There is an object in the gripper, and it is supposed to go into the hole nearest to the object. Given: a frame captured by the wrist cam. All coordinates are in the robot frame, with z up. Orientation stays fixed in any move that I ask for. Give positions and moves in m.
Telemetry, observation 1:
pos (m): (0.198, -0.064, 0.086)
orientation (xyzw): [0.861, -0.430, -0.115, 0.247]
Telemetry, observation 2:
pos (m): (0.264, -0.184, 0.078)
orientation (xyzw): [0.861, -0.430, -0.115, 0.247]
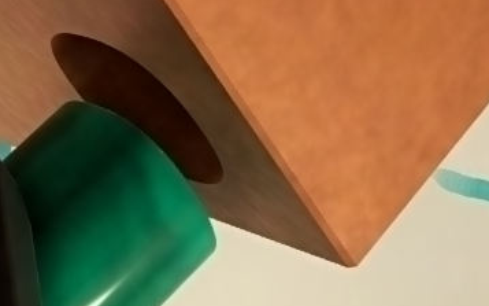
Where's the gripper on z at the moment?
0.078
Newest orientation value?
[0.861, -0.430, -0.115, 0.247]
